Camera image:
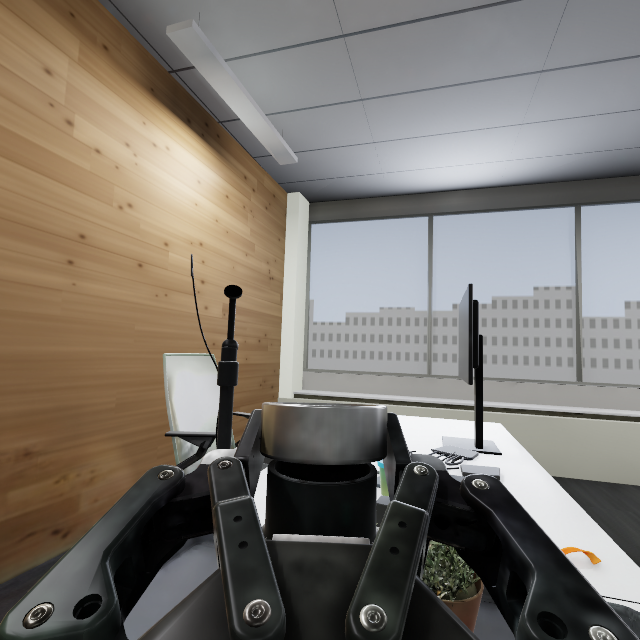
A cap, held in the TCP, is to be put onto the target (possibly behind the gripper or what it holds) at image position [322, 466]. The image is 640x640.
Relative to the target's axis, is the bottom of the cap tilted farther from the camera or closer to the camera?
closer
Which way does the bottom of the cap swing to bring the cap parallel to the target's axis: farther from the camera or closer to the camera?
farther
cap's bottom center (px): [323, 454]
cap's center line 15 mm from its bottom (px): [324, 419]
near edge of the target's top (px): [321, 484]
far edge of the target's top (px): [322, 452]
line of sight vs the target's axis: 74.2°
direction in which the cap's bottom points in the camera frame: [-0.03, 0.98, -0.19]
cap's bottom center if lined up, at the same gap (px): [322, 454]
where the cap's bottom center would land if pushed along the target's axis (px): [323, 466]
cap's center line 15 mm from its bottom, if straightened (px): [324, 420]
